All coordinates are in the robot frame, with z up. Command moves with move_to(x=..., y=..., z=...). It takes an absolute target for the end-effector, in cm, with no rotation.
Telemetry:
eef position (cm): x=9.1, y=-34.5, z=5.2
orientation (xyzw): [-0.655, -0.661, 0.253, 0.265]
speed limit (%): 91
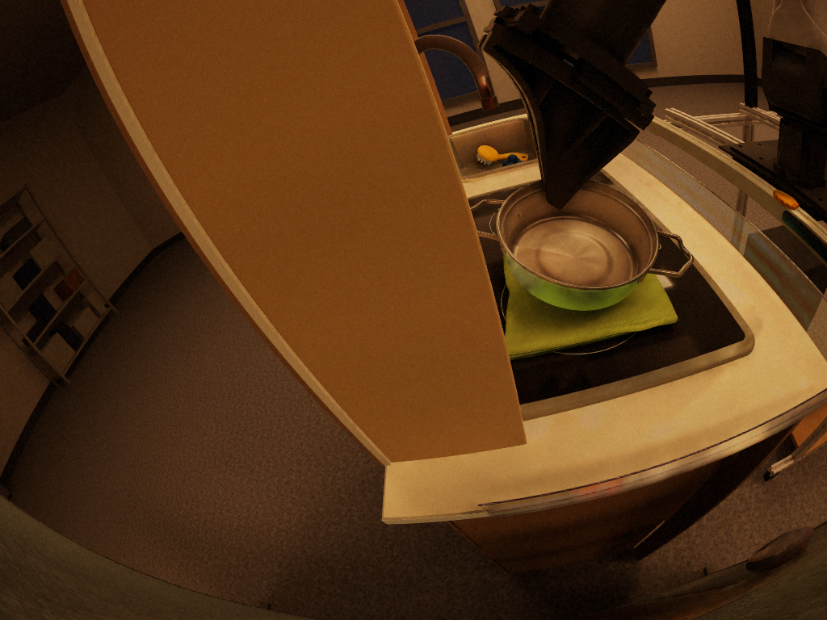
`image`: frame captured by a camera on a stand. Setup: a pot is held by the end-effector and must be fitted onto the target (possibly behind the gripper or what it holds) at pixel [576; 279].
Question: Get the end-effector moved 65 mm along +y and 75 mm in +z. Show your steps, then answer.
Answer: Now at x=9.1, y=-34.5, z=5.2
Move by x=0.0, y=6.5, z=7.5
x: 9.1 + 0.0 = 9.1
y: -34.5 + 6.5 = -28.0
z: 5.2 + 7.5 = 12.7
=> move_to(x=9.1, y=-28.0, z=12.7)
